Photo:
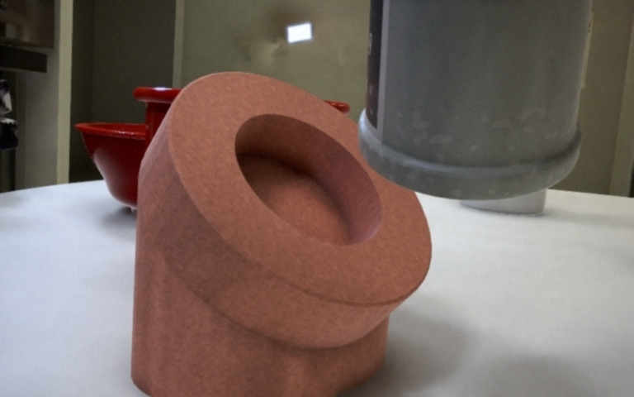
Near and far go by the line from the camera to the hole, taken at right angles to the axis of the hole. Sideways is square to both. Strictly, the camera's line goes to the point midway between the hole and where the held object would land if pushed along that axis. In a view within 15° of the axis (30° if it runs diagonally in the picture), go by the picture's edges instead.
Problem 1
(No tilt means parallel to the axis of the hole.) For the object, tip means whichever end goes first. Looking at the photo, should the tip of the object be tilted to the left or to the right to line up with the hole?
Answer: To the left.
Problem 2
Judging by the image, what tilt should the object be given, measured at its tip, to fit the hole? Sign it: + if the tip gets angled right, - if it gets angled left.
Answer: -34.6°
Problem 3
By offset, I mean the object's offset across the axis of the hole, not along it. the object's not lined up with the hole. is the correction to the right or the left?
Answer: to the left
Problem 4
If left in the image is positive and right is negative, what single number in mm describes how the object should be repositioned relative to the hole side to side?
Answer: +23.6 mm
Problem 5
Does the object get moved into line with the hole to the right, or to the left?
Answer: left
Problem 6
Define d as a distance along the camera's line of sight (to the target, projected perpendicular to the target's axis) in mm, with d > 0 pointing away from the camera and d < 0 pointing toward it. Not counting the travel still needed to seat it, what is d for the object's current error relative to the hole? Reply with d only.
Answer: -22.2
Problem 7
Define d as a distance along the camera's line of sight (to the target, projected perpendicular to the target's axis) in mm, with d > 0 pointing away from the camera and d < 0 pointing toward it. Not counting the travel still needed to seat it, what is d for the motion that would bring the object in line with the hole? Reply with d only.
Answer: 22.2
